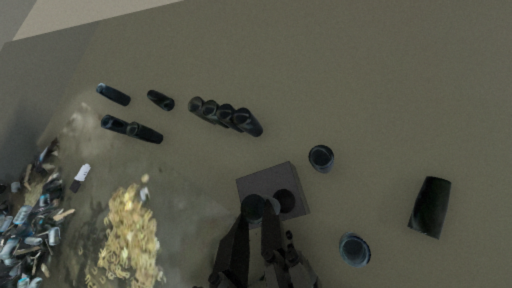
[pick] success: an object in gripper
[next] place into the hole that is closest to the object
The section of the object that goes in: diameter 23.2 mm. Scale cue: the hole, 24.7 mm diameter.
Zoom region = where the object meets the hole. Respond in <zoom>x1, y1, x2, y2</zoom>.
<zoom>220, 170, 320, 270</zoom>
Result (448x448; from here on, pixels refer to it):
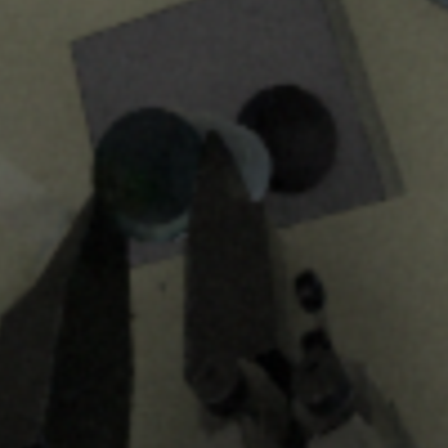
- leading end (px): (231, 166)
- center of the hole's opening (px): (284, 138)
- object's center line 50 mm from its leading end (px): (154, 173)
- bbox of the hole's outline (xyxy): [233, 84, 338, 195]
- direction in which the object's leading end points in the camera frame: [0.35, 0.25, 0.90]
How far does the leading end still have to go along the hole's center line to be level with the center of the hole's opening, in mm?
Can't tell exactly when looking along the axis: probably 0 to 10 mm. A side view would settle it.
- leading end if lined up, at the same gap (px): (282, 138)
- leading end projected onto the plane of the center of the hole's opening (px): (234, 166)
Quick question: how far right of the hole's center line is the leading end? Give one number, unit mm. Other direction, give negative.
-12
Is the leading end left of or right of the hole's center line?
left
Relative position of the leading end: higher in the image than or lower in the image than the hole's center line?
lower
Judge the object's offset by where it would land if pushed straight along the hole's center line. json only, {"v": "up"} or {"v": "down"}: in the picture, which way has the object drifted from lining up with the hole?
{"v": "down"}
